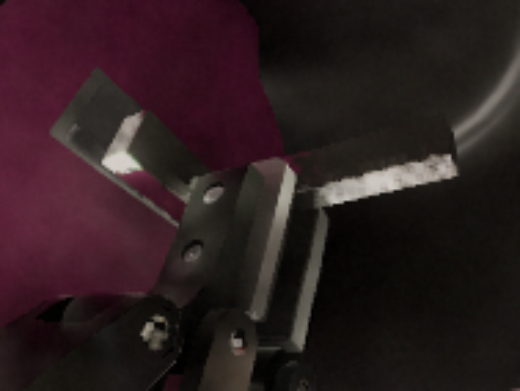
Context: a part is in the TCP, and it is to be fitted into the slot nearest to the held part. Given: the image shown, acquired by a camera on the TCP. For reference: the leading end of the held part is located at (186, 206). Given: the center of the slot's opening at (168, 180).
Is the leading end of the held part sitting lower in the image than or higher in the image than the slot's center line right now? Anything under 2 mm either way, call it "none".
lower

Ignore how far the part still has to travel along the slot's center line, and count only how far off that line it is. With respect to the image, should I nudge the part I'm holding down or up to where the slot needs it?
up

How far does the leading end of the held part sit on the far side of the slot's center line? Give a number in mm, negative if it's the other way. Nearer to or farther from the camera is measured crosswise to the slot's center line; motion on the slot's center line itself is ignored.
0.1

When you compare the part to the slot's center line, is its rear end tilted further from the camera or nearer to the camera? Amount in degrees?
further, 6°

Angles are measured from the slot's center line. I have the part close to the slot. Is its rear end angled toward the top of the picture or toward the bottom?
Top

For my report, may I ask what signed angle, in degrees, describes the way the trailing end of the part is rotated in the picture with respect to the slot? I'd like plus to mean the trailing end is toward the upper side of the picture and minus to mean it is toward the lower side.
+6°
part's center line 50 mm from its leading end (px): (368, 152)
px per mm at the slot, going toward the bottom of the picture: 3.8
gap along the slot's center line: 4.7 mm
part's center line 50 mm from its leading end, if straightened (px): (366, 178)
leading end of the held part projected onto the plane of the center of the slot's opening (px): (173, 208)
